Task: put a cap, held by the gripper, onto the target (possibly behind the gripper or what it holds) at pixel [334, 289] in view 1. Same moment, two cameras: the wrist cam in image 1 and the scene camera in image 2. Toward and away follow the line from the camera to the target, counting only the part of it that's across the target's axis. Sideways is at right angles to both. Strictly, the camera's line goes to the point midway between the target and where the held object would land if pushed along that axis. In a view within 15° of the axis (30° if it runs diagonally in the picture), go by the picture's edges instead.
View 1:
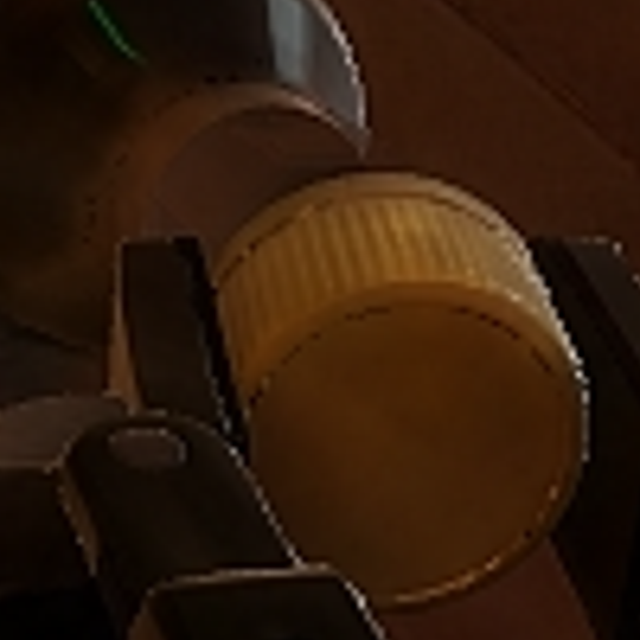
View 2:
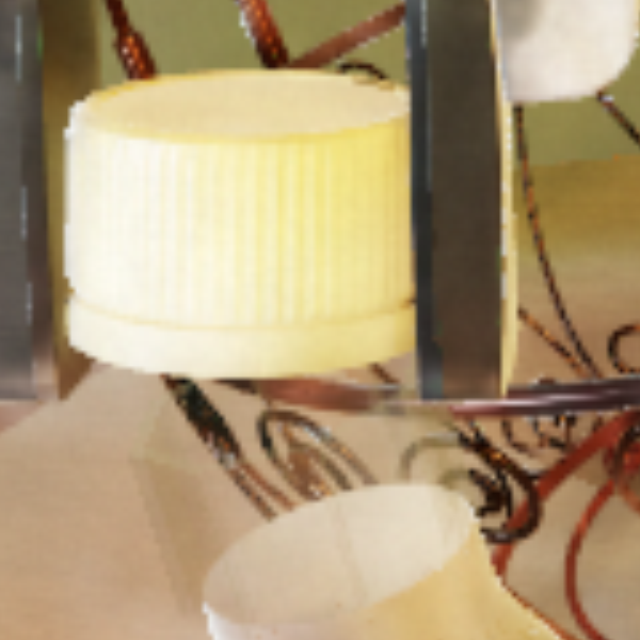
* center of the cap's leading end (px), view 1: (367, 344)
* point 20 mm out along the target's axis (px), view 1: (430, 366)
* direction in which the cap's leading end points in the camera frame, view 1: [0.04, -0.46, 0.89]
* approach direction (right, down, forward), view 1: [-0.22, -0.33, 0.92]
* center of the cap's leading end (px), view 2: (254, 324)
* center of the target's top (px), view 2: (278, 395)
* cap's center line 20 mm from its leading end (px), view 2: (252, 102)
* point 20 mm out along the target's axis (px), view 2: (212, 188)
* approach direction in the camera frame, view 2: [0.26, 0.93, 0.25]
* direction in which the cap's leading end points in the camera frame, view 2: [-0.01, 0.99, 0.14]
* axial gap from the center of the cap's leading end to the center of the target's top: 6 mm
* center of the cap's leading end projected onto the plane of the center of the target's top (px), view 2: (273, 382)
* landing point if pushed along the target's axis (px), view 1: (342, 323)
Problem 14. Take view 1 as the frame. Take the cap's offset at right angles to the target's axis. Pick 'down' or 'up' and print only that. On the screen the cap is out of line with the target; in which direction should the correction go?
up
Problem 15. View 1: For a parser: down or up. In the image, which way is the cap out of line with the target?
down
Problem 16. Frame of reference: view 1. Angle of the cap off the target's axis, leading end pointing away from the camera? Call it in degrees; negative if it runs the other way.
7
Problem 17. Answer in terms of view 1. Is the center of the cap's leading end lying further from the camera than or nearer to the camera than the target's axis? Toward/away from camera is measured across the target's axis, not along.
further
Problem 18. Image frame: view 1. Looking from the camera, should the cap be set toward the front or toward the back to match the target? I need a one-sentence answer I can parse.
It should be set toward the front.
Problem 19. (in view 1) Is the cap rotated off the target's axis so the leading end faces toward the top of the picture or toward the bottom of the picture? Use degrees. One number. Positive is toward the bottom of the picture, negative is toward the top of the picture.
-16
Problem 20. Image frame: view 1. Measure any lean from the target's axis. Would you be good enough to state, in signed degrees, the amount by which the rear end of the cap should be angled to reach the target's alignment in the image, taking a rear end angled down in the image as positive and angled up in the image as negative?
-16°
